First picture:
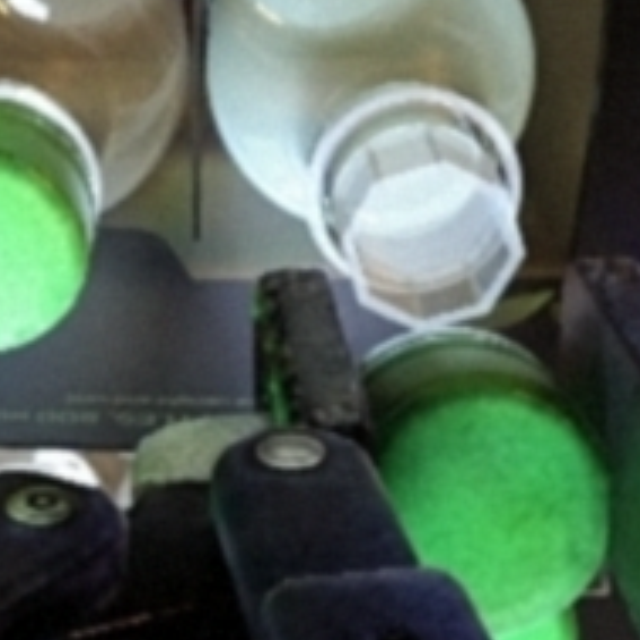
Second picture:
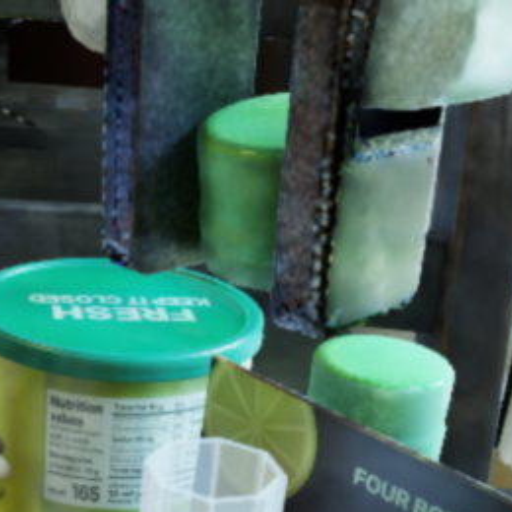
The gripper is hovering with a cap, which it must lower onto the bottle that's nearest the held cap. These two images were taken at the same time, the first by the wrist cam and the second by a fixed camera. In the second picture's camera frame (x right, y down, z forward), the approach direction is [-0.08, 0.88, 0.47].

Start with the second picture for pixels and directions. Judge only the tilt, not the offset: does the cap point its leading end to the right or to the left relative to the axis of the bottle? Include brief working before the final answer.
Leading end at (298, 248)
10 mm back along its center line: (296, 177)
If it were straight, that would be at (308, 173)
The difference has a component of 11.9 px to the left
At about 7.74 px/mm, that's 11.9 / 7.74 = 1.5 mm
Its tail end leans asin(1.5 / 10) = 9° that way, so its leading end points to the right
So: Right

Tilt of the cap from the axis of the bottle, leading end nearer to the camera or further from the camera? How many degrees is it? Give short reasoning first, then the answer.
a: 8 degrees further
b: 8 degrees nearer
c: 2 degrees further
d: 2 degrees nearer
If it were straight, the cap would be seen about 74° from end-on
It's seen about 66° from end-on
Its tail end leans 74 - 66 = 8° nearer to the camera, so its leading end points further from the camera
So: a

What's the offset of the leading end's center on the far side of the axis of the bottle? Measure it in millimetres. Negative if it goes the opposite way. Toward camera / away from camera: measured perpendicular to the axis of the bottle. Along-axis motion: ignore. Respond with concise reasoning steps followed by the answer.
The second picture: leading end at (298, 248), bottle at (215, 468)
The first picture: leading end at (445, 455), bottle at (432, 247)
Let g be the gap along the axis, d the offset away from the second picture's camera, and s the offset to the right in the second picture
s ≈ 7.6 mm
In the second picture it looks 30.7 mm out along the axis: 0.89 g + 0.46 d - 0.01 s = 30.7
In the first picture it looks 19.6 mm out along the axis: 0.4 g + 0.87 d + 0.29 s = 19.6
Solving: g = 31.8 mm, d = 5.4 mm
So: +5.4
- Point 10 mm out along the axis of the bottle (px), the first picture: (444, 282)
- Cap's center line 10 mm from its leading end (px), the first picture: (464, 486)
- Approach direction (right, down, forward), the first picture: [0.02, -0.38, 0.92]
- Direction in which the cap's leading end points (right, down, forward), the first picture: [0.00, -0.18, 0.98]
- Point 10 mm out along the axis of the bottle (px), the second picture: (222, 405)
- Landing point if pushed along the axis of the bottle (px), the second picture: (268, 458)
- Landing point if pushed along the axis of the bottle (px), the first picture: (406, 319)
